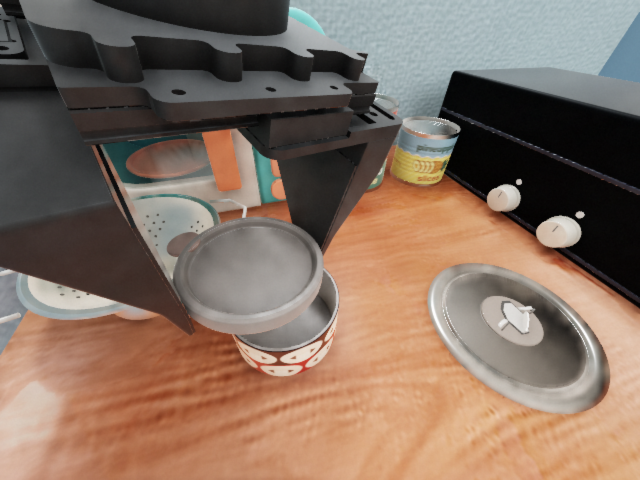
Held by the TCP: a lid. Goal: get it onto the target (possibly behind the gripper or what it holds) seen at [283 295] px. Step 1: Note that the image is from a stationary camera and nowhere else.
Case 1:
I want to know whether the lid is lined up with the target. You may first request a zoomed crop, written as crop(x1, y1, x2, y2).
crop(90, 140, 370, 420)
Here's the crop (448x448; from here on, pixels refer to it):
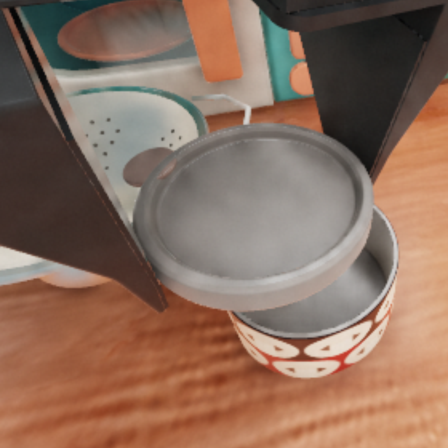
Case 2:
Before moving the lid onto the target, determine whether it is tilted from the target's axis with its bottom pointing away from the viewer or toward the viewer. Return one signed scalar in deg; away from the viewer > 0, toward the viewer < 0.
-0.8
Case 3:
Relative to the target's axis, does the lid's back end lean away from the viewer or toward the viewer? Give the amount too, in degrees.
away, 0.8°
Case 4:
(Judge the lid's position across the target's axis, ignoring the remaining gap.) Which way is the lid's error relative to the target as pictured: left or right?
Left
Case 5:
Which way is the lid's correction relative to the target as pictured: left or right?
Right
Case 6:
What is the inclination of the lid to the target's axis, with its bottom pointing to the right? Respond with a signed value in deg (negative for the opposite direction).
-4.2
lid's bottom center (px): (262, 209)
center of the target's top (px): (309, 248)
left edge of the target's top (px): (213, 270)
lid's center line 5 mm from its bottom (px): (261, 198)
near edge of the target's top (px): (328, 336)
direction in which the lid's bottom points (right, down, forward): [-0.09, 0.76, 0.65]
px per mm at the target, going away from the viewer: 2.4
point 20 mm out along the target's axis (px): (304, 211)
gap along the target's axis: 22.4 mm
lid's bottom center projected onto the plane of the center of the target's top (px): (272, 252)
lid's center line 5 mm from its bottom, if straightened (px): (260, 199)
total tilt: 4.2°
